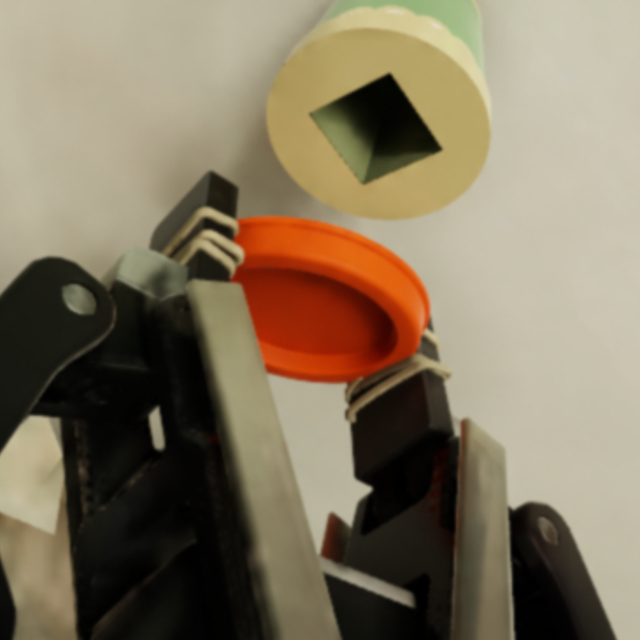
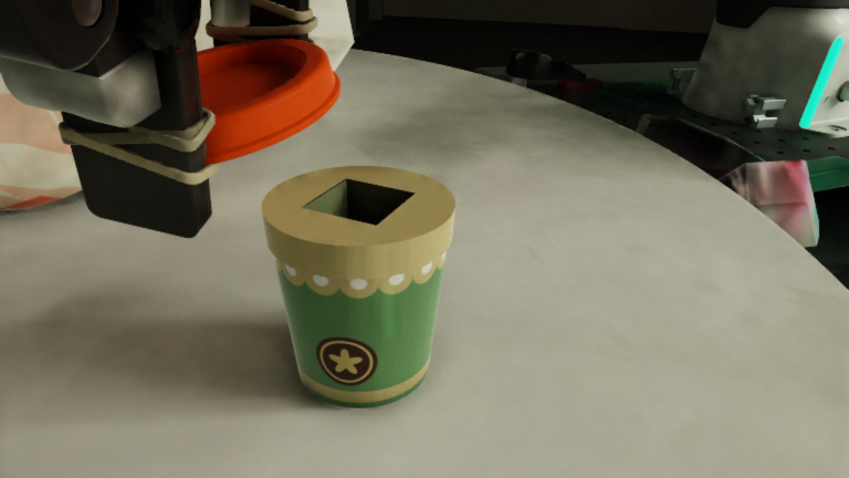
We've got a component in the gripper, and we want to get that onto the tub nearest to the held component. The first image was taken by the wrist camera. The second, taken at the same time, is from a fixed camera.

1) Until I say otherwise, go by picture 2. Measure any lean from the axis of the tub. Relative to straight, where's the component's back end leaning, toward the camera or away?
It's leaning toward the camera.

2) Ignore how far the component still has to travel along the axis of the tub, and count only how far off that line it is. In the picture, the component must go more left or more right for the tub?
More right

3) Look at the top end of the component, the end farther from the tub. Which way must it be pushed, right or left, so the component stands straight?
Right

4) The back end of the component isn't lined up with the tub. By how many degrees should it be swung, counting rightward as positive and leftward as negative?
+11.6°

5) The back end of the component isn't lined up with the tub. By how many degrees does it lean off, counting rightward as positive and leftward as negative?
-11.6°
